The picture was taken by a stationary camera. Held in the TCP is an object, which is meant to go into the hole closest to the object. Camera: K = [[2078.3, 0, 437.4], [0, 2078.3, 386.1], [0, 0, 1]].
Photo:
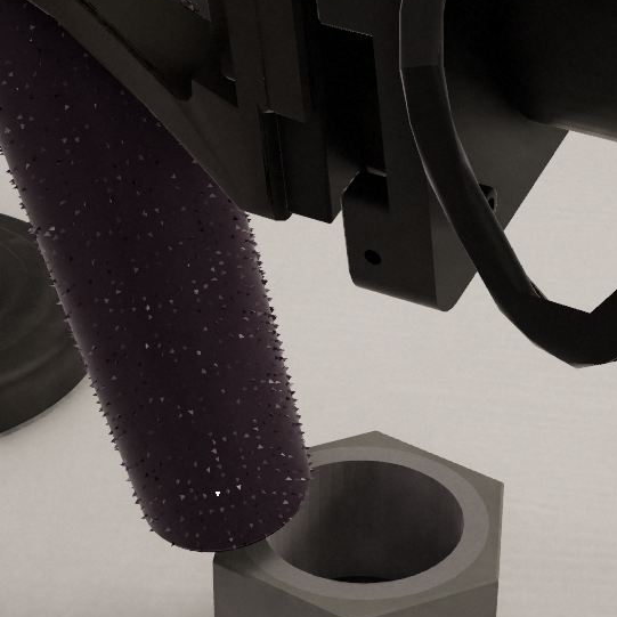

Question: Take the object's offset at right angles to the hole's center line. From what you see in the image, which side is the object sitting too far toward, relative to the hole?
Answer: The left

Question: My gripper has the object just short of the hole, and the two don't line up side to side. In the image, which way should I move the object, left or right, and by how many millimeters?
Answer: Right, 27.6 mm

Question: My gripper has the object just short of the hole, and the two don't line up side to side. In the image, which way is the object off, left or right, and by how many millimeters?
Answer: Left, 27.6 mm

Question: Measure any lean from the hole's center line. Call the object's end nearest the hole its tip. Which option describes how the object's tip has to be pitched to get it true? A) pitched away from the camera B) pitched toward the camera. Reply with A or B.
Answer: B

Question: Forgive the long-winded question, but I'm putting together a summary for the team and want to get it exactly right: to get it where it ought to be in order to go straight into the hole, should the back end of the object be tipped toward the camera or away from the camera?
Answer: Away

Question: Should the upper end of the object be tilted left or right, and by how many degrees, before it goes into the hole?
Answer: Right, 11.3 degrees

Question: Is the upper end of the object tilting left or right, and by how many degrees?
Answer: Left, 11.3 degrees

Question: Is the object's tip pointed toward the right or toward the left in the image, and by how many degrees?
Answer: Toward the right, 11.3°

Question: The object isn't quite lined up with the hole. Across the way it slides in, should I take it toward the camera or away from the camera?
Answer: away
